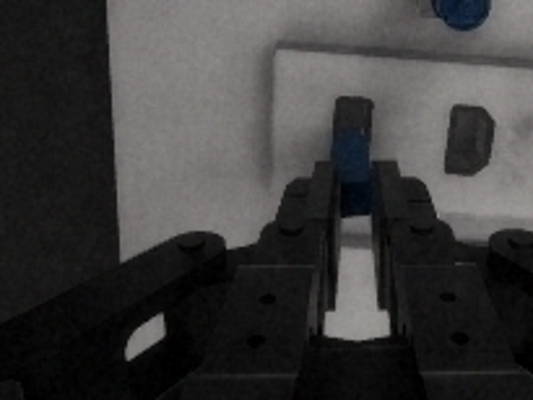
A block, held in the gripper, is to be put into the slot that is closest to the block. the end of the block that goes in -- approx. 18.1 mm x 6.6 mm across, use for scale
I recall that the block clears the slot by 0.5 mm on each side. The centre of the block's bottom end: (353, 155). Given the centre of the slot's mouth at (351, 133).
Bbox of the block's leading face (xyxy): [338, 126, 367, 184]
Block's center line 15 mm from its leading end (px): (354, 178)
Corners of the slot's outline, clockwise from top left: (341, 103), (366, 104), (361, 163), (337, 161)
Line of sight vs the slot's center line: 22°
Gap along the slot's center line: 9.2 mm
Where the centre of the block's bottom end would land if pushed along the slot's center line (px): (353, 143)
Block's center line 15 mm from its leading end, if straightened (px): (353, 178)
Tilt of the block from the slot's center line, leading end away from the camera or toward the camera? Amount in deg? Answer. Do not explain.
0°
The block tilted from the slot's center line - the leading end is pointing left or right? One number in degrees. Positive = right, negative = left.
-1
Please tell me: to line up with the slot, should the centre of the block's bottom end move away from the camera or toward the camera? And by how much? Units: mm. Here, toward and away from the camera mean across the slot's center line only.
Toward, 3.2 mm
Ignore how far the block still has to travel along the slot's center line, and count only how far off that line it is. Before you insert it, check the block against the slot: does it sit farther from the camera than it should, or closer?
Farther
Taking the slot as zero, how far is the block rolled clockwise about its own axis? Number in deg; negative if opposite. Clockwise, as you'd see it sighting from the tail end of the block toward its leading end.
-11
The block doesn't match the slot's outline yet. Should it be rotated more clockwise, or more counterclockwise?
It should be rotated more clockwise.
